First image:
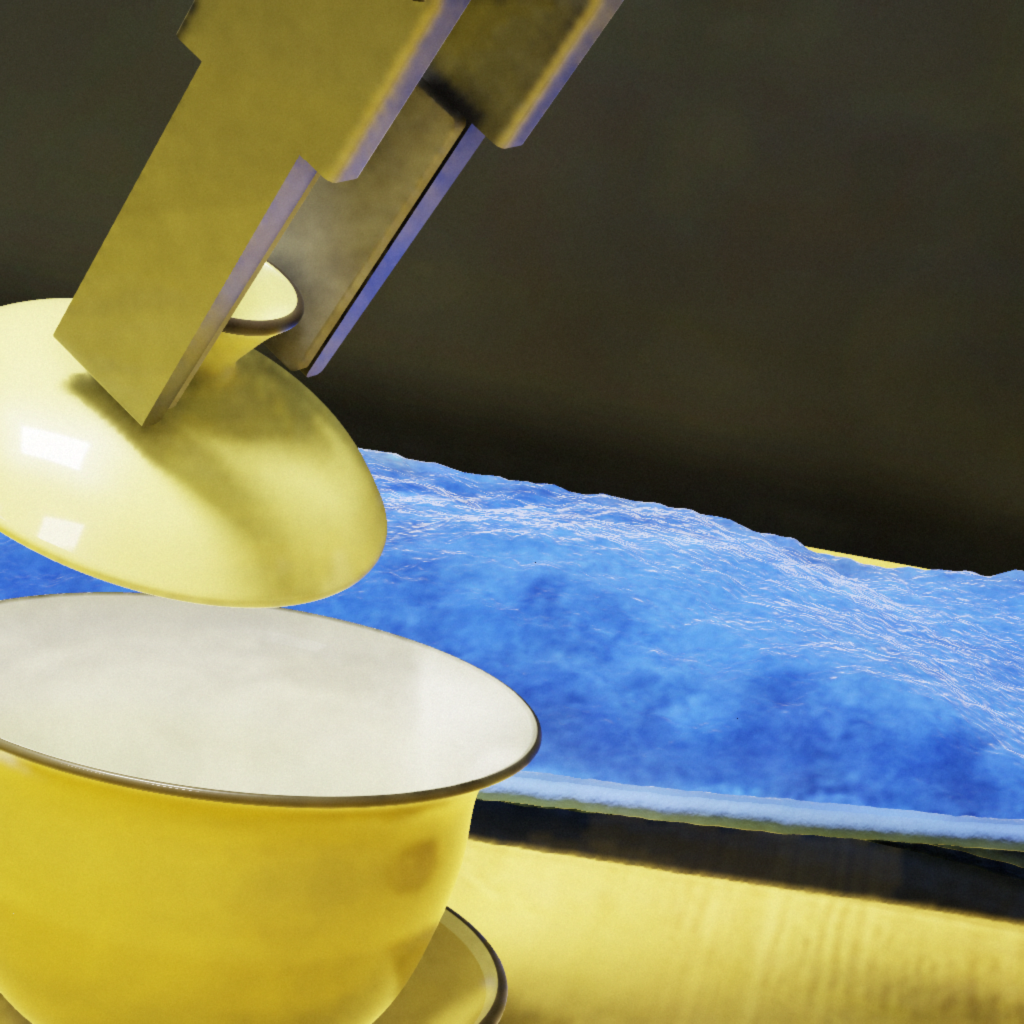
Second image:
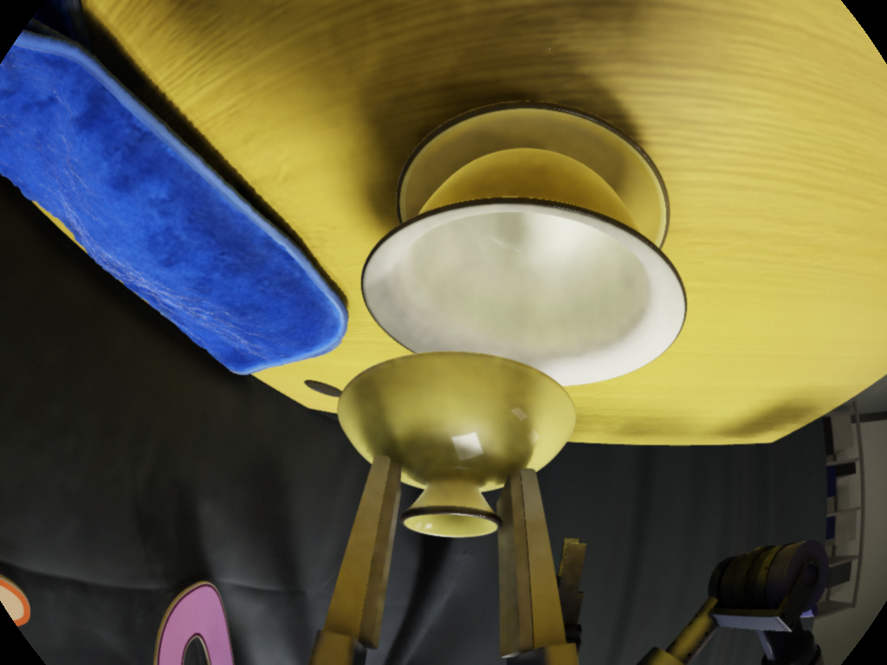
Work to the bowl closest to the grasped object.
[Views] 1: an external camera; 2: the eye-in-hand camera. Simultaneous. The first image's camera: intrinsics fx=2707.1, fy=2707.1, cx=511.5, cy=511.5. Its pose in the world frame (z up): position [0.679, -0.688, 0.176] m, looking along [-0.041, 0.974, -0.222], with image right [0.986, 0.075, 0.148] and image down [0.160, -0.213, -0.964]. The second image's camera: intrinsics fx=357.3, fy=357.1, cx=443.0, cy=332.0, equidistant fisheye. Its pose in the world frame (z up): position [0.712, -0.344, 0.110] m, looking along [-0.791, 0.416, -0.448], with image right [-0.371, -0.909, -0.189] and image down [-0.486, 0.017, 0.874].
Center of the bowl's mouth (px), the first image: (226, 686)
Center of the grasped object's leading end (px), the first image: (143, 459)
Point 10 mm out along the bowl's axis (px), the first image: (235, 619)
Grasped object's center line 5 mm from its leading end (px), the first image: (154, 431)
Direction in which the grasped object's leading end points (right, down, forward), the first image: [-0.36, 0.82, 0.44]
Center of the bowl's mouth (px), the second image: (520, 327)
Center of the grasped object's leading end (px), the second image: (455, 429)
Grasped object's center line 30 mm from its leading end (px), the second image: (451, 520)
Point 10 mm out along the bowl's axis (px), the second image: (516, 359)
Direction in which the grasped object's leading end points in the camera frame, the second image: [0.06, -0.70, 0.71]
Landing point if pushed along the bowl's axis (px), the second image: (469, 356)
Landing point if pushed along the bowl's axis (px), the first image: (123, 625)

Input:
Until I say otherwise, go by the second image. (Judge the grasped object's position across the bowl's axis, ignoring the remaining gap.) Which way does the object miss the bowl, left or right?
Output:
left

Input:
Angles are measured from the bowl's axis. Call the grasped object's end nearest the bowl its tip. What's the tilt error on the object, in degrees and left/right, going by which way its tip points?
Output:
8° left

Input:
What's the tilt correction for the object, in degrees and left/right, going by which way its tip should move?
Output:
8° right

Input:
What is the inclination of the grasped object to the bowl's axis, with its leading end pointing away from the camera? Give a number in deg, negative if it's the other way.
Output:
18

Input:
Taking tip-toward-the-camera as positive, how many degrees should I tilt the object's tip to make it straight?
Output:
18 degrees

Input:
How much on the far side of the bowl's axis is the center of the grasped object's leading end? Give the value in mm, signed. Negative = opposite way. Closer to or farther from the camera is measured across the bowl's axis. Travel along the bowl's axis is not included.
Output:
25.5

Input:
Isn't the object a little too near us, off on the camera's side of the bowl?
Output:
No
